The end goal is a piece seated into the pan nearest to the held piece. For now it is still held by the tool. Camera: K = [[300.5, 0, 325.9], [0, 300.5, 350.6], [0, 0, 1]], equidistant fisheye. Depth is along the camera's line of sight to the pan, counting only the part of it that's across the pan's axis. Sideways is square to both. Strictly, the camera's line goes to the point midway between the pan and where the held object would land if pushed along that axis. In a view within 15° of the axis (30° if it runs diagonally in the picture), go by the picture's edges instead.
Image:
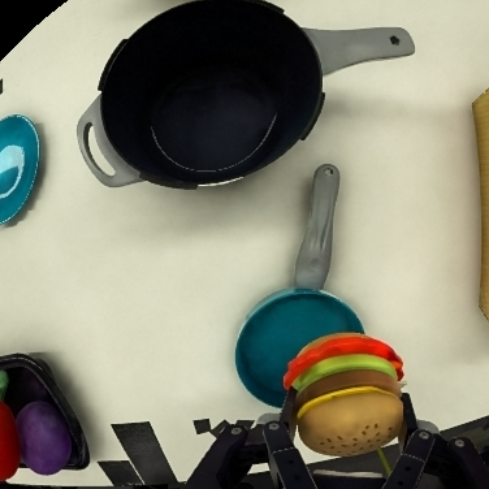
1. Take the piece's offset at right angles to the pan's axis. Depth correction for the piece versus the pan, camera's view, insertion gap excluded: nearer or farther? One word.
farther
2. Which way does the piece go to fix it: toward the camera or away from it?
Away from the camera, 15.7 mm.
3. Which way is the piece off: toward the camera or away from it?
Toward the camera, 15.7 mm.
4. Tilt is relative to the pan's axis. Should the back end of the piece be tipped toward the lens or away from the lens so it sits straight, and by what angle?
Toward the lens, 21°
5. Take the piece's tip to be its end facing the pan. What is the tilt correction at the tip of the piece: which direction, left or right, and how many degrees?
Left, 14°
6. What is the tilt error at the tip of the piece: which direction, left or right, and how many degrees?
Right, 14°
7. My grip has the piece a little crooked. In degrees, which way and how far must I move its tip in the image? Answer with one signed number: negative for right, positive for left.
14°
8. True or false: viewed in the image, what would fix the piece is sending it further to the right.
False
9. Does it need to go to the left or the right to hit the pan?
left
